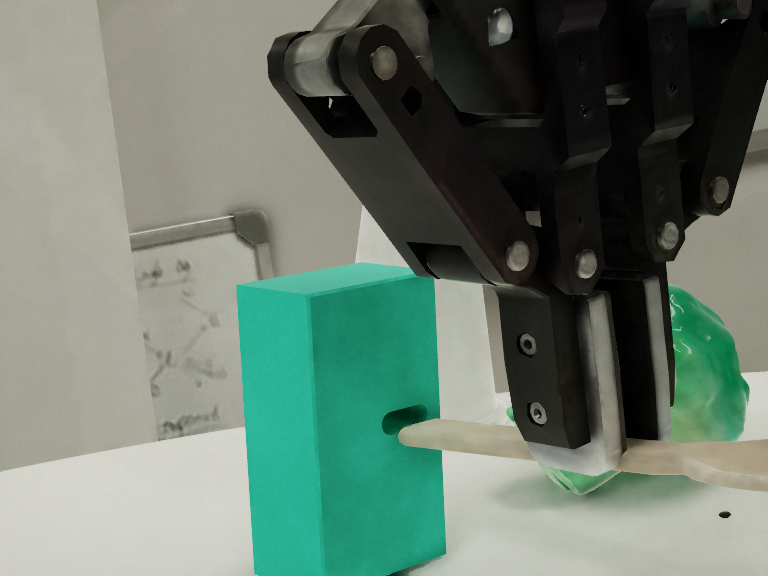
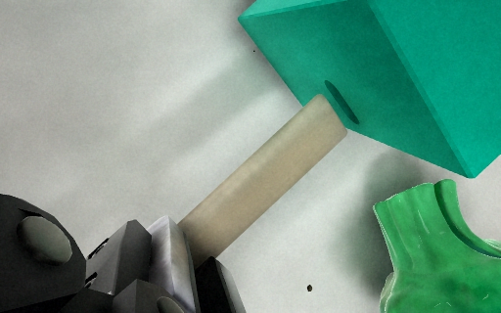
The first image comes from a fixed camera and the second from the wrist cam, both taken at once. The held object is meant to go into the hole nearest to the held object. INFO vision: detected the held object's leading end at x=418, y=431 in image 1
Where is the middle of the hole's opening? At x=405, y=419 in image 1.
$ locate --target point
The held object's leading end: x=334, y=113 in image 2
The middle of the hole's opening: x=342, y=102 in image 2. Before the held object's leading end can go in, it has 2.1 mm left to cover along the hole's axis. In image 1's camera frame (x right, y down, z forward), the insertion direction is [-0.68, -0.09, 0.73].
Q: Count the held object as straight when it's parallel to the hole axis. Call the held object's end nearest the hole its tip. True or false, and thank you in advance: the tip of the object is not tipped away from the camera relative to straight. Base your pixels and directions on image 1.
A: False
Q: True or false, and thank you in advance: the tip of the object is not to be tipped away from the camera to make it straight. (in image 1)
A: True
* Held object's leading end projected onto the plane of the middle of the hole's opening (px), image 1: x=412, y=430
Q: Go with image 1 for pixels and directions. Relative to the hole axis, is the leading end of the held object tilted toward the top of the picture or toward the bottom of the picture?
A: Down
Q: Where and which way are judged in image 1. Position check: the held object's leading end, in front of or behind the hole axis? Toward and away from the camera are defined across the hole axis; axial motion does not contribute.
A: Behind
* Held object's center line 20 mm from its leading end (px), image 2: x=278, y=166
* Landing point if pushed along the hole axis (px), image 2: x=340, y=107
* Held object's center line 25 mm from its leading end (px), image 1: x=493, y=438
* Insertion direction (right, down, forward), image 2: [0.74, -0.67, 0.02]
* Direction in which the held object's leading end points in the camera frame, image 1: [-0.65, 0.00, 0.76]
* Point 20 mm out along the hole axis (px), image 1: x=466, y=432
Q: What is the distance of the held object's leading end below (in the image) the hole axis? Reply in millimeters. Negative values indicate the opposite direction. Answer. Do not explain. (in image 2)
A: +1
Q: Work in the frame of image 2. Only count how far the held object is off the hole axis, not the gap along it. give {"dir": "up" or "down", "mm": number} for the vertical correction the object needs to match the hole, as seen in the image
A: {"dir": "up", "mm": 1}
